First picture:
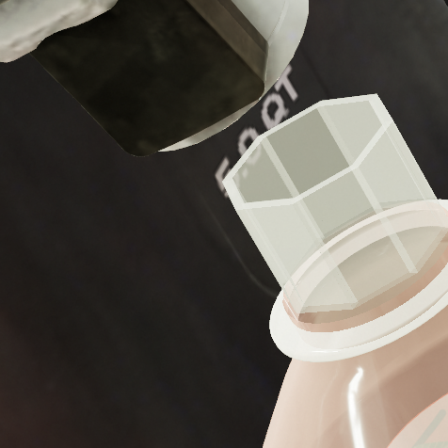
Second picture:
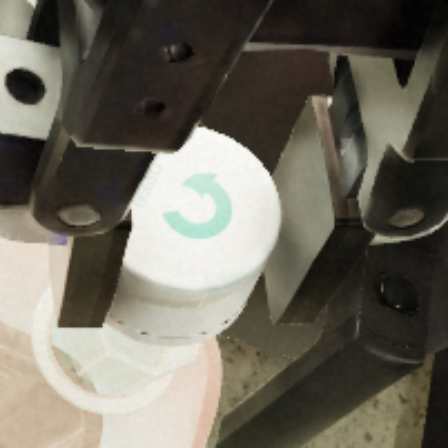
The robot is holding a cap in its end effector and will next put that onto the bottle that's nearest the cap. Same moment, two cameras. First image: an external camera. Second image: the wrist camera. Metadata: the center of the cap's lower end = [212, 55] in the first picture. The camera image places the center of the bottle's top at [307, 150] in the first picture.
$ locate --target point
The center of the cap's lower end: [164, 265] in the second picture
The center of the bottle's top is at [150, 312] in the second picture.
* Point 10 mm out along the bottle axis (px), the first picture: [272, 90]
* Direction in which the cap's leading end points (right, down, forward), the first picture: [0.54, 0.61, 0.58]
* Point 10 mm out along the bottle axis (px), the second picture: [171, 297]
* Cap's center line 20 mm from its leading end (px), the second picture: [183, 211]
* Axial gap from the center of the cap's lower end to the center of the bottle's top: 20.2 mm
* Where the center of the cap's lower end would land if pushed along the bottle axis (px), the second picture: [122, 298]
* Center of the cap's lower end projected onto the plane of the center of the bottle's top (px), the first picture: [284, 179]

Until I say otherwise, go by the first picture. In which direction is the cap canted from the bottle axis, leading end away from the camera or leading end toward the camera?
Away

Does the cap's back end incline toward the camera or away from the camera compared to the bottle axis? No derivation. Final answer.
Toward

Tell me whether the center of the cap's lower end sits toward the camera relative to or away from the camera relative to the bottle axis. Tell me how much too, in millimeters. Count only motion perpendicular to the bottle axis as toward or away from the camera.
Toward, 4.2 mm

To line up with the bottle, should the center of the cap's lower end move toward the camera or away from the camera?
Away

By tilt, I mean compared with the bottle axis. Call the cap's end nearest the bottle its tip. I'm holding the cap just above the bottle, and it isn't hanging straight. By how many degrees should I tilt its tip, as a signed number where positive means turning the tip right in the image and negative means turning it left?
-11.3°

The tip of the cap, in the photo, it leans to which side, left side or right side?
right
